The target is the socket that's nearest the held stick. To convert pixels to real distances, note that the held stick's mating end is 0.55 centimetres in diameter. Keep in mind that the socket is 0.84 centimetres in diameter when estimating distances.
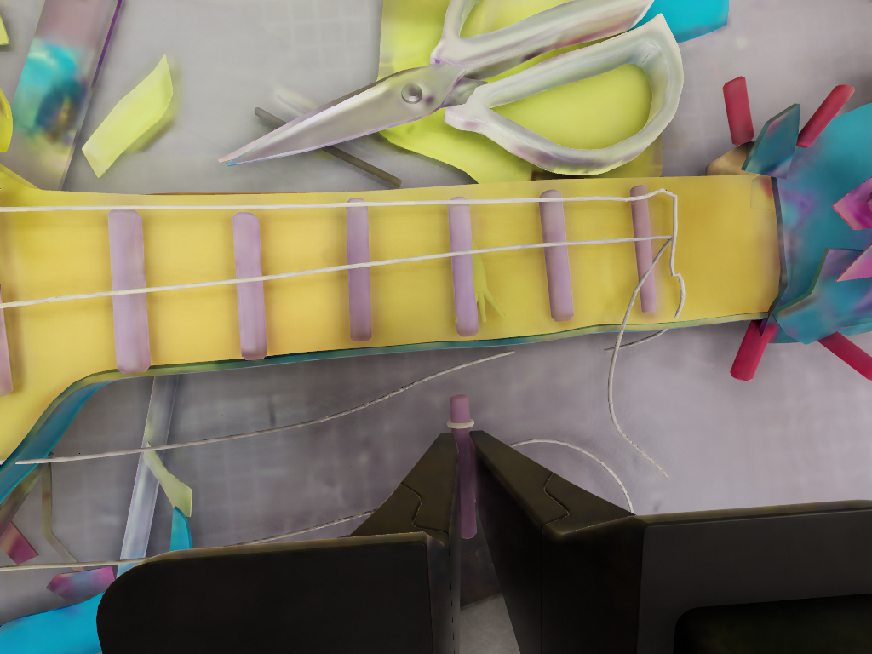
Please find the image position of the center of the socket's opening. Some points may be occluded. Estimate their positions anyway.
[490, 553]
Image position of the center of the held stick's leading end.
[467, 534]
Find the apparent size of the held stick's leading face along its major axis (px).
19 px
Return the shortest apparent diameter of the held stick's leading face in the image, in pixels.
11 px
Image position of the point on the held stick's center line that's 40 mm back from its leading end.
[458, 395]
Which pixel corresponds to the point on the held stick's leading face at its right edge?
[476, 534]
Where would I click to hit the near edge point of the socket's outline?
[491, 563]
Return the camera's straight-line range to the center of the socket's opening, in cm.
11.9 cm
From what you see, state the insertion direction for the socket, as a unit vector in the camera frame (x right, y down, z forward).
[0.06, 1.00, -0.04]
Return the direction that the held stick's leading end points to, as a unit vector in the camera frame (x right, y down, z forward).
[0.06, 1.00, -0.02]
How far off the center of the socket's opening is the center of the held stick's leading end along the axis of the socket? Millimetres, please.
4.1 mm
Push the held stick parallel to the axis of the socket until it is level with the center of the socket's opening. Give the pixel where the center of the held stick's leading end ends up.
[468, 549]
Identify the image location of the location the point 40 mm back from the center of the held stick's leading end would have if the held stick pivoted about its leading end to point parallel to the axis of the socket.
[458, 395]
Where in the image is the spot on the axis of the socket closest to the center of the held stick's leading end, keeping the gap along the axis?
[489, 538]
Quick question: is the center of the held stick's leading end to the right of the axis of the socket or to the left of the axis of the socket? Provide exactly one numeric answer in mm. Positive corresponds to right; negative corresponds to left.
-6.4
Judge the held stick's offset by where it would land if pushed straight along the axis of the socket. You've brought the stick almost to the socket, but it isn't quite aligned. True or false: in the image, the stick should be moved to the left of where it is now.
False
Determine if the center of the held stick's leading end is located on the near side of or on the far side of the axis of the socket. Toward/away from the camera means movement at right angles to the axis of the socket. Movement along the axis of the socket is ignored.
far side
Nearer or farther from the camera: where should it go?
nearer
